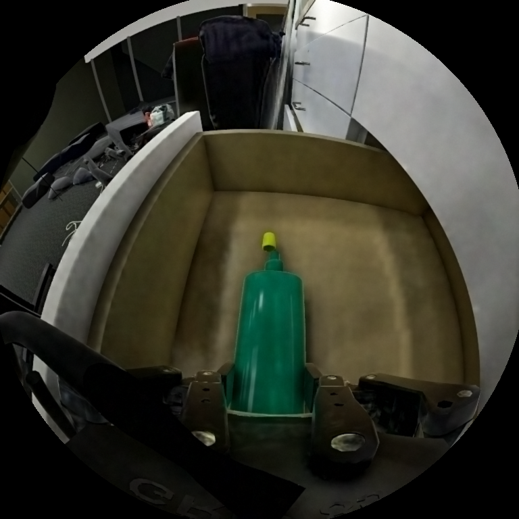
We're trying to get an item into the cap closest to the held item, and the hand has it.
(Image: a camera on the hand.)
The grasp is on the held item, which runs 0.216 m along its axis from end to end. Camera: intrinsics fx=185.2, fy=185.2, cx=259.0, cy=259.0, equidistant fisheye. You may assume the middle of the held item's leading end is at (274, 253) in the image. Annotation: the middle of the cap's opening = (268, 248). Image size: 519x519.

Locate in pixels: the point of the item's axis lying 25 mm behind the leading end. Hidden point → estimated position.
(273, 278)
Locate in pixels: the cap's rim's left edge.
(263, 248)
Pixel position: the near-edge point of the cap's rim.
(268, 245)
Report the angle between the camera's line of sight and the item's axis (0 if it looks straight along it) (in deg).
51
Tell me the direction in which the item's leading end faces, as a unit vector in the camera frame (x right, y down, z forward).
[0.06, -0.80, 0.60]
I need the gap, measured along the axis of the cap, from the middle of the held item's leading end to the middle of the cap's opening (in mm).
3.2
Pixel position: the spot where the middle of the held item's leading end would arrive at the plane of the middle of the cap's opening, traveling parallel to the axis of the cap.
(274, 250)
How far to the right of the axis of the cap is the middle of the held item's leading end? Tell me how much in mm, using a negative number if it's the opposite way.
5.0
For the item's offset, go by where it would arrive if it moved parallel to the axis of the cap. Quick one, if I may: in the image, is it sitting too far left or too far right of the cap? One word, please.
right
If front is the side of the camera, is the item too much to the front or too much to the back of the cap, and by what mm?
Too much to the back, 3.6 mm.
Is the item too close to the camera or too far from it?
Too far
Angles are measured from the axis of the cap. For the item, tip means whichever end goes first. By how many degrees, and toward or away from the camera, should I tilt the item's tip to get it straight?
7 degrees, toward the camera.
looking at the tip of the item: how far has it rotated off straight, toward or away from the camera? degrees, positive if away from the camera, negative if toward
+7°
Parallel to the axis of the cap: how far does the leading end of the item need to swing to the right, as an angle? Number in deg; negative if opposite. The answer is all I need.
-1
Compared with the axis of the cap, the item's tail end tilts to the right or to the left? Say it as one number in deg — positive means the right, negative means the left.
-1
